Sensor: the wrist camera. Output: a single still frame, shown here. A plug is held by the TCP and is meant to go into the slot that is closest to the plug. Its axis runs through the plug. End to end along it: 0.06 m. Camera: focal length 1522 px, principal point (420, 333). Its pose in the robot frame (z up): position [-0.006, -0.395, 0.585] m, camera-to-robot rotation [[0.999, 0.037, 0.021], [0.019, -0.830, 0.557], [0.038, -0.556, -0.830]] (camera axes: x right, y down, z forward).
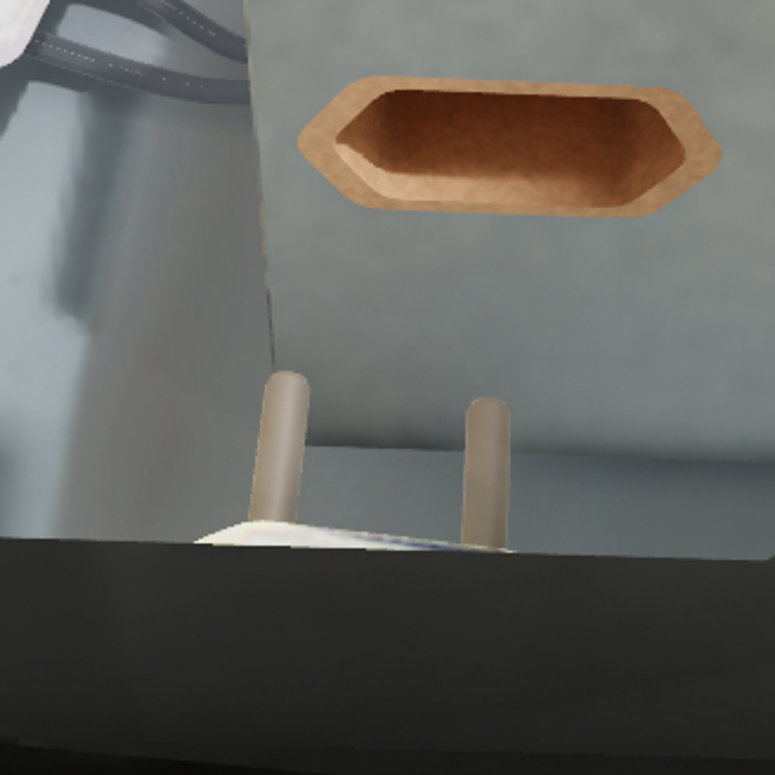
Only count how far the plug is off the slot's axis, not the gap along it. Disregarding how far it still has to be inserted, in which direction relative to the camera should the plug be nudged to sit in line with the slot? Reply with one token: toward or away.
away
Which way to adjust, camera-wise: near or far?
Far.
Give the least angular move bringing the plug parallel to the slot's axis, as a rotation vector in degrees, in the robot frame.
[0, 0, 2]
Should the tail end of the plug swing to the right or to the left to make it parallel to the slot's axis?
Right
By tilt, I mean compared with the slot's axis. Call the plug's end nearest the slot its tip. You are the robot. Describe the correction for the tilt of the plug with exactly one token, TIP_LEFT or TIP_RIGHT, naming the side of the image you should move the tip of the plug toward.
TIP_LEFT
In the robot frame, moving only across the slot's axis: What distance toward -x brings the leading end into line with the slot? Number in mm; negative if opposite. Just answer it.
-12.3
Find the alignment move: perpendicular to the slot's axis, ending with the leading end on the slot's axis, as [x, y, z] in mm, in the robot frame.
[12.3, 0.0, 0.0]
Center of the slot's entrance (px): (510, 151)
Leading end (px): (389, 389)
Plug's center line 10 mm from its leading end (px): (383, 480)
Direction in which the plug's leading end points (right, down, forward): [0.05, -0.83, 0.55]
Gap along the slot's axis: 31.2 mm
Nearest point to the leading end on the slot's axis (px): (514, 394)
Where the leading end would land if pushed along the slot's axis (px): (398, 146)
